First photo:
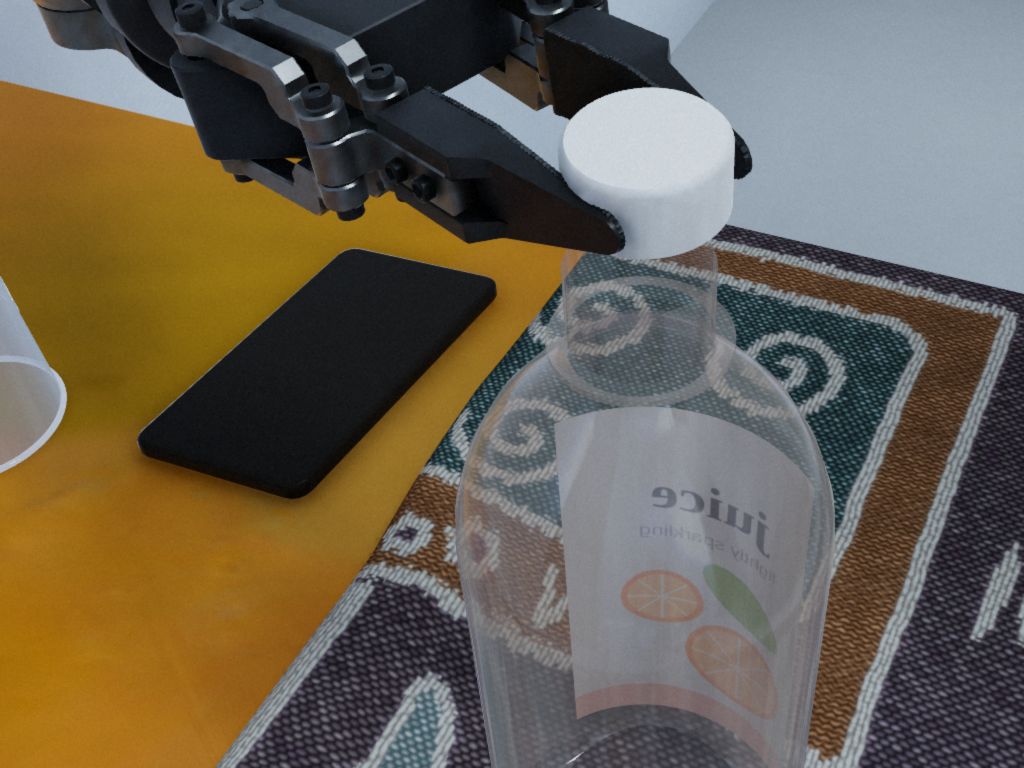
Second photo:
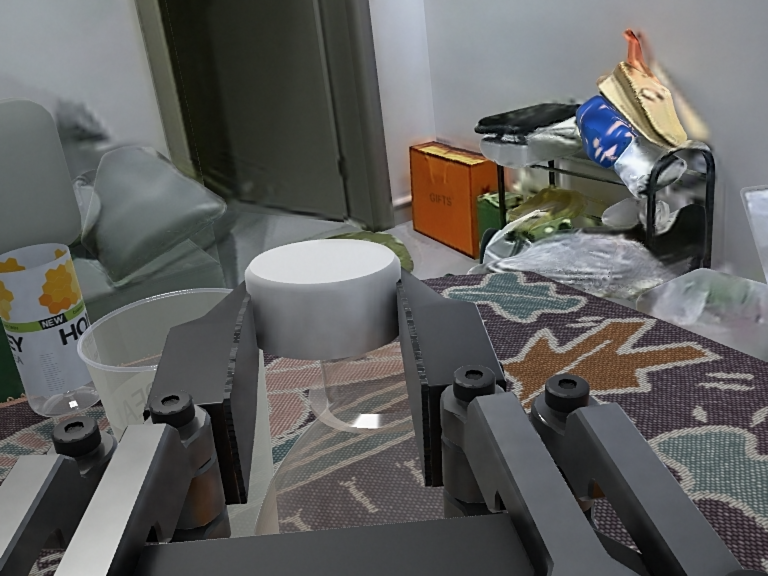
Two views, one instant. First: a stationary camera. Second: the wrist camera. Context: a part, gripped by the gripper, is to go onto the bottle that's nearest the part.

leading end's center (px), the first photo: (647, 201)
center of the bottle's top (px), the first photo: (638, 331)
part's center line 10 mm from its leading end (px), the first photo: (645, 160)
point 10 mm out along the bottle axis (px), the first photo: (638, 291)
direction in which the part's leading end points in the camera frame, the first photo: [0.10, 0.67, 0.74]
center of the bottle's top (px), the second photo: (386, 381)
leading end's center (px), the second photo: (327, 328)
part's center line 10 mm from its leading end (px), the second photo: (324, 284)
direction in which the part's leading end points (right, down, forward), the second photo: [0.05, 0.94, 0.34]
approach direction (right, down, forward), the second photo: [0.11, 0.91, 0.39]
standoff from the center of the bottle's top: 20 mm
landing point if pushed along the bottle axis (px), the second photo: (340, 409)
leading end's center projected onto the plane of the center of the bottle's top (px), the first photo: (648, 284)
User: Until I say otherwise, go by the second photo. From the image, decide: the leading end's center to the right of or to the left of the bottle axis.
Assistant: left
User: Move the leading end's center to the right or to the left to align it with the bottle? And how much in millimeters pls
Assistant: right, 11 mm
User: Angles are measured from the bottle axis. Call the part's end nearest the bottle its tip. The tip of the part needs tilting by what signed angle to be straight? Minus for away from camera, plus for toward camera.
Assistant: -3°
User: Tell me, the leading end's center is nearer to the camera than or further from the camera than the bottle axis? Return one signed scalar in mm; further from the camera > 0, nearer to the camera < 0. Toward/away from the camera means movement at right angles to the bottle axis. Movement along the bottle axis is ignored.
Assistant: -9
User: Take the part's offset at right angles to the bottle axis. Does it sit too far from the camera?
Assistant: No.
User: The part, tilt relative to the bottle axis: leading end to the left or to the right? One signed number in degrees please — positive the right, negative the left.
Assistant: -4
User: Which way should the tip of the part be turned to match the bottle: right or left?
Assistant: Right
